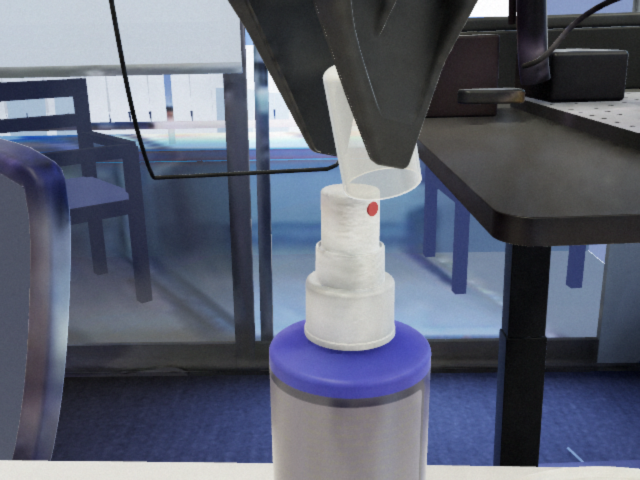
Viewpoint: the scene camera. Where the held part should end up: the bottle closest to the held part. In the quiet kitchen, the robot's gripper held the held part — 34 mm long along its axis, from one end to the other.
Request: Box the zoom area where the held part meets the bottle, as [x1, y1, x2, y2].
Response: [290, 70, 480, 260]
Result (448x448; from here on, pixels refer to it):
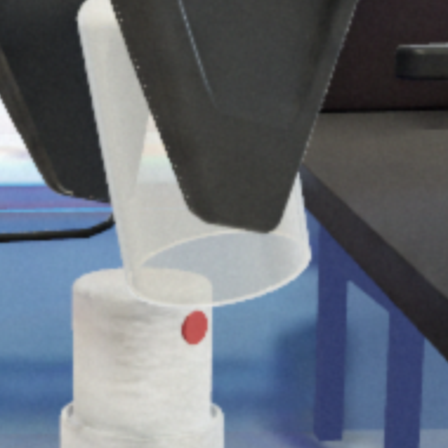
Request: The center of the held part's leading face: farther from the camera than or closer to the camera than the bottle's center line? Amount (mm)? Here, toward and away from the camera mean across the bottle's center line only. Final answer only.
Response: 6 mm closer
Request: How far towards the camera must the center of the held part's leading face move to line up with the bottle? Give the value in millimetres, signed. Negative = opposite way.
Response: -6
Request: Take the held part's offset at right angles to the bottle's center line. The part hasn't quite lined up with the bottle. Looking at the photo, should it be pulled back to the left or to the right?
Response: It should be pulled back to the left.
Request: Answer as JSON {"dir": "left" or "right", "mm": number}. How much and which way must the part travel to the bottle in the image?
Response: {"dir": "left", "mm": 9}
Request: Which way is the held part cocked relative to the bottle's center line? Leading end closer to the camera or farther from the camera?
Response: farther
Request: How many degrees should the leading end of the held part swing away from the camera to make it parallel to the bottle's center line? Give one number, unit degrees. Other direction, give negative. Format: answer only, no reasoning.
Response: -11
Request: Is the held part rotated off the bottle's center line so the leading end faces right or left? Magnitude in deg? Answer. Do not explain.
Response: 10 degrees right
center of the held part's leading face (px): (217, 267)
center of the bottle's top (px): (142, 280)
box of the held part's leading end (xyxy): [126, 230, 311, 308]
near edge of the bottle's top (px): (140, 296)
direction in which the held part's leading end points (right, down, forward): [0.19, 0.87, 0.45]
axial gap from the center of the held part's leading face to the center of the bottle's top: 3 mm
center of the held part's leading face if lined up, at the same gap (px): (142, 258)
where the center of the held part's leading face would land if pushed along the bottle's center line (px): (217, 290)
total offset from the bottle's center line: 11 mm
